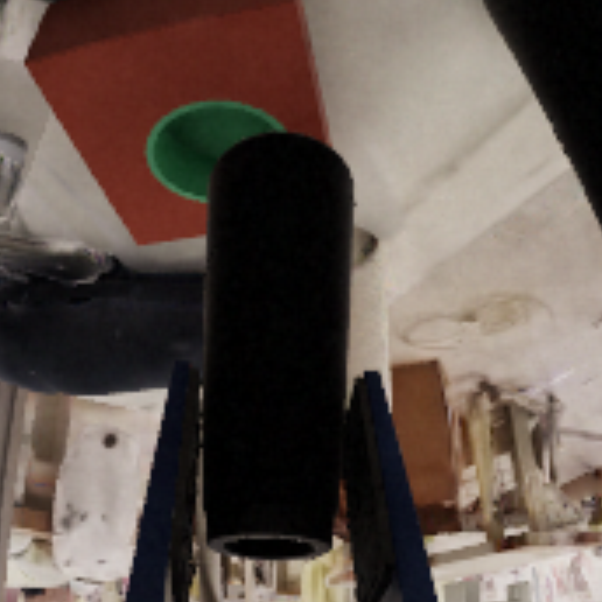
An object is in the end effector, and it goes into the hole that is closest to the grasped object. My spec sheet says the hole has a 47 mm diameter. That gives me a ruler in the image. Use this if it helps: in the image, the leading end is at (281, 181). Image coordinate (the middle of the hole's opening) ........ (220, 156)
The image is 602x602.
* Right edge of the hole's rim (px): (287, 157)
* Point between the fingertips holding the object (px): (274, 408)
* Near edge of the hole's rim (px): (218, 106)
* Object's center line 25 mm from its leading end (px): (279, 239)
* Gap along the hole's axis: 20.9 mm
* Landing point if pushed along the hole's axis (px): (280, 135)
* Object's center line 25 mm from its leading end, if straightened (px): (284, 244)

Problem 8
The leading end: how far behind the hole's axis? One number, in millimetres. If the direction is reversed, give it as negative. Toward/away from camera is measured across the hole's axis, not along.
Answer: -10.5

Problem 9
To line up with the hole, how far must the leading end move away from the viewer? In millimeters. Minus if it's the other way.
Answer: 10.5

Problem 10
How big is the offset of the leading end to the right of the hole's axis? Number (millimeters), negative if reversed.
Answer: 20.7

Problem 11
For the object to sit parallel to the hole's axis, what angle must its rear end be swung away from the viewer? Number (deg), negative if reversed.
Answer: 4

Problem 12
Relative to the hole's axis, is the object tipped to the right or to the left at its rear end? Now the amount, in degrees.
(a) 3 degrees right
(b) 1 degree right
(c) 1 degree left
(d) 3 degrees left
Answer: d

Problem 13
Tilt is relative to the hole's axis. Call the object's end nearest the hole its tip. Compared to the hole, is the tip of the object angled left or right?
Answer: Right.
